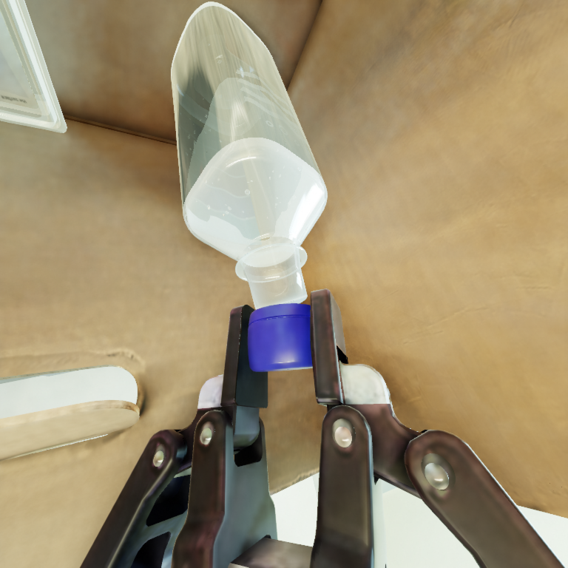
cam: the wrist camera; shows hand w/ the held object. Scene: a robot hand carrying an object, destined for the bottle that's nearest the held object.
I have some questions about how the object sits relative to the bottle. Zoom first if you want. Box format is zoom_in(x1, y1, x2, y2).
zoom_in(210, 250, 360, 400)
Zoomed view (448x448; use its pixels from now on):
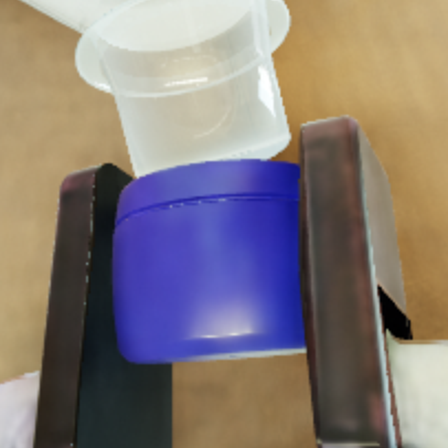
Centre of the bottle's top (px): [213, 157]
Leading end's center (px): [222, 188]
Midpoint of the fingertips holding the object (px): [224, 166]
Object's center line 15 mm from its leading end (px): [230, 300]
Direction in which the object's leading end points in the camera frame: [-0.07, -0.93, 0.37]
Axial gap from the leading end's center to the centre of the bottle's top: 5 mm
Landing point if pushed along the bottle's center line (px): [214, 153]
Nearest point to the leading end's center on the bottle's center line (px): [222, 192]
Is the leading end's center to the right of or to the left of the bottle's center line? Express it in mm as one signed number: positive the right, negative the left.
0
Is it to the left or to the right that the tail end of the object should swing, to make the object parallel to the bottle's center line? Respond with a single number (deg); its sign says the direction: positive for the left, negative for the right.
-10
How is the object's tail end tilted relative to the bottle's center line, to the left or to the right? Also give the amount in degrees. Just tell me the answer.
Left, 10 degrees
